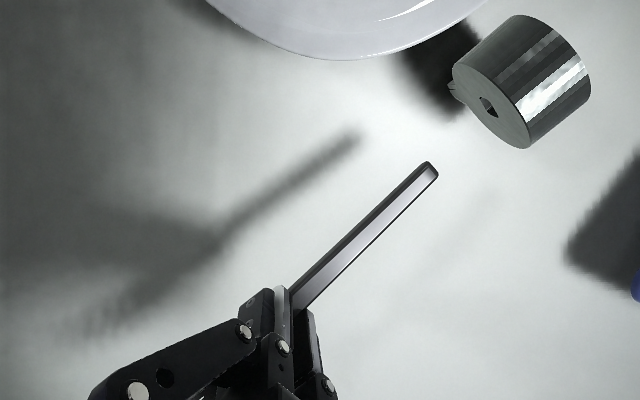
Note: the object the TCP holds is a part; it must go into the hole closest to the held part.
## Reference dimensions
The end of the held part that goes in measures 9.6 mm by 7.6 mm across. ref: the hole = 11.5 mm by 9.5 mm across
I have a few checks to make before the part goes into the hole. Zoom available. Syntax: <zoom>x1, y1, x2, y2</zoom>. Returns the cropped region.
<zoom>370, 20, 580, 230</zoom>
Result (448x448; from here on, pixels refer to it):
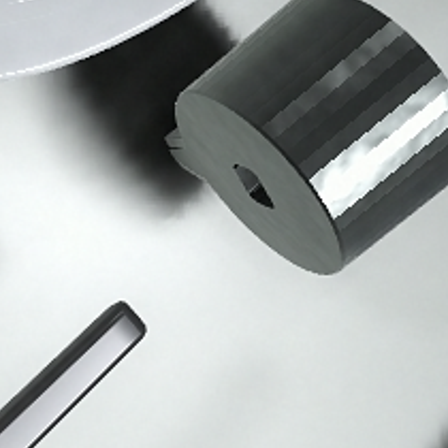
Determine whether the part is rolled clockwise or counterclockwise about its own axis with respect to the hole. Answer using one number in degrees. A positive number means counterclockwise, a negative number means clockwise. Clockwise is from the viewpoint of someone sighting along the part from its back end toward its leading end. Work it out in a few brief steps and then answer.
Across its leading end, its midline runs from (122, 297) to (147, 328)
Matched to the hole, that would run from (124, 298) to (145, 327)
So it's rolled about 14° counterclockwise
So: 14
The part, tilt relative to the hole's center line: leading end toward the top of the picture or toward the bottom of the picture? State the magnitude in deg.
up, 5°
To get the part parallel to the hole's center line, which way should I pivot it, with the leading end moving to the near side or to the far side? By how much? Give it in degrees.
near side, 9°
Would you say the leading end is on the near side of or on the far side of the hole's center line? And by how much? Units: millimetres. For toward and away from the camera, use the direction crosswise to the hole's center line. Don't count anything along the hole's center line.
near side, 7.7 mm
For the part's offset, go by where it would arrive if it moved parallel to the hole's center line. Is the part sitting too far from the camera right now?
No
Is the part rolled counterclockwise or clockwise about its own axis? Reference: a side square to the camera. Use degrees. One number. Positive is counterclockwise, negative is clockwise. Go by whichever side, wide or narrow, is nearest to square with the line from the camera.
-20
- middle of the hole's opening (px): (253, 186)
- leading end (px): (135, 313)
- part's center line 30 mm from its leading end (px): (34, 410)
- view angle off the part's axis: 74°
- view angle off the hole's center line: 73°
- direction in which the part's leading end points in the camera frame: [0.72, -0.69, 0.03]
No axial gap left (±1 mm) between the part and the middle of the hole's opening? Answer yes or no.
no
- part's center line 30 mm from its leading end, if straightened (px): (25, 402)
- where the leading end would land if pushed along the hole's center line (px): (278, 196)
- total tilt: 10°
